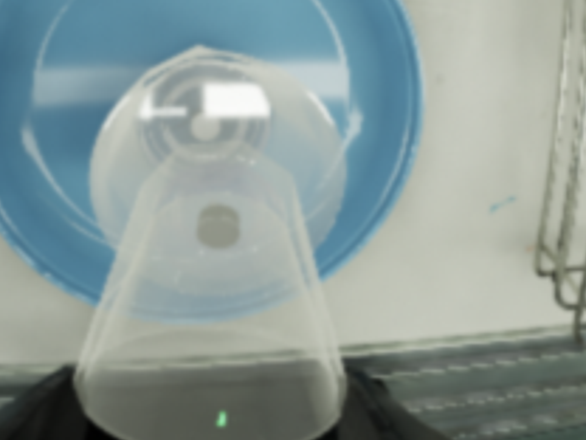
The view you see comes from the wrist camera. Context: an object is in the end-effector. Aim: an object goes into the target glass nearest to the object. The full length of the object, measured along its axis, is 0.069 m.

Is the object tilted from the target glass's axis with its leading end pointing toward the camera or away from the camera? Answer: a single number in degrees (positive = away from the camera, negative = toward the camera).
-18
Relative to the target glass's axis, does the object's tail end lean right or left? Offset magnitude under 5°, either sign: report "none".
Left
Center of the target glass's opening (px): [219, 184]
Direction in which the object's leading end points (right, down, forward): [-0.01, -0.75, 0.67]
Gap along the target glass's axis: 11 mm
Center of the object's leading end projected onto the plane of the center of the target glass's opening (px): [216, 186]
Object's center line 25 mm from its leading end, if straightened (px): [228, 236]
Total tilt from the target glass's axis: 21°
